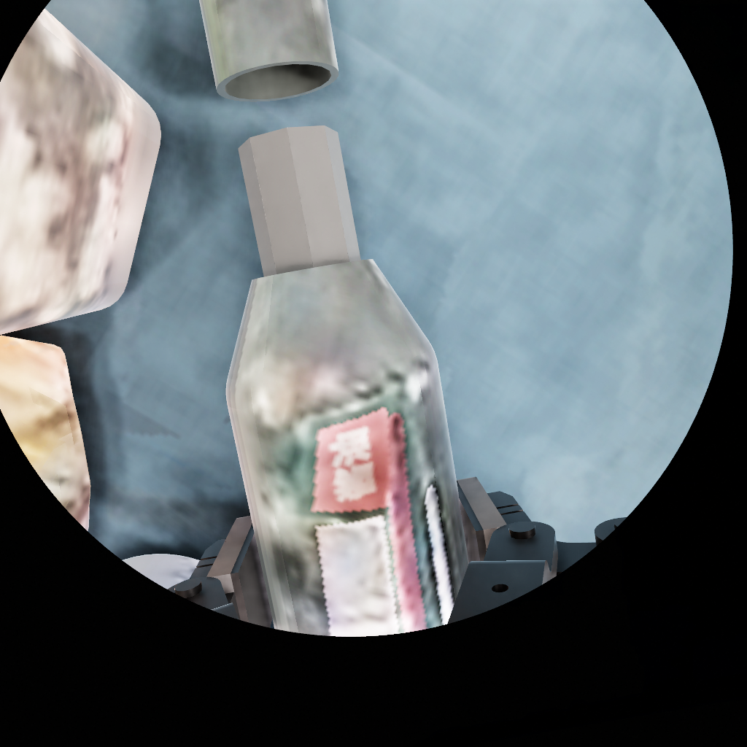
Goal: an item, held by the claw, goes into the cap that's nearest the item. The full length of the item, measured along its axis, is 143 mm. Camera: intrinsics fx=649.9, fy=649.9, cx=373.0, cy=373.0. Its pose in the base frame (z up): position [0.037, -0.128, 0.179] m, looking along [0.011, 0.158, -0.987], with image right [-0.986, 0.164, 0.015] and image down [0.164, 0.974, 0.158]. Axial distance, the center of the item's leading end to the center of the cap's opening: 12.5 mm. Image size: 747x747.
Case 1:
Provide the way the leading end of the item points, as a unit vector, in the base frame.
[0.01, -1.00, -0.02]
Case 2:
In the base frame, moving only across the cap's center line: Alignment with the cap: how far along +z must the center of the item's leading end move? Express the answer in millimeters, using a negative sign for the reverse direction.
-2
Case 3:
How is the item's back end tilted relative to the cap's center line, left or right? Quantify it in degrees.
0°
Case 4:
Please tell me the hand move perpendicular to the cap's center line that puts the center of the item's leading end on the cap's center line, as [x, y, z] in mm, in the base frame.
[0.0, 0.0, -1.6]
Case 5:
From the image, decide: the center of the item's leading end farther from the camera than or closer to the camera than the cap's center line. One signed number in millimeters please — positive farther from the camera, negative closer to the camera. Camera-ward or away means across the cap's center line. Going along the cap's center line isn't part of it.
-2
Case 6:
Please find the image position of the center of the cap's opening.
(278, 83)
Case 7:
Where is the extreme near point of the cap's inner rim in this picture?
(275, 65)
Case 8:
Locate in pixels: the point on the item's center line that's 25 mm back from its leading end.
(308, 252)
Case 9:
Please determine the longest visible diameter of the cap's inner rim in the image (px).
107
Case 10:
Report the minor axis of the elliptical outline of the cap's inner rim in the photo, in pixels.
32
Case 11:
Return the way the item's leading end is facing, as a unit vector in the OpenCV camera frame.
[-0.17, -0.97, -0.14]
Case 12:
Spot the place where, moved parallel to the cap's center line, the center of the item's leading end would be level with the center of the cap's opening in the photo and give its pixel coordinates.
(277, 80)
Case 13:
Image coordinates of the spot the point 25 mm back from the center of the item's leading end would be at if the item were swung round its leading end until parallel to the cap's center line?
(308, 252)
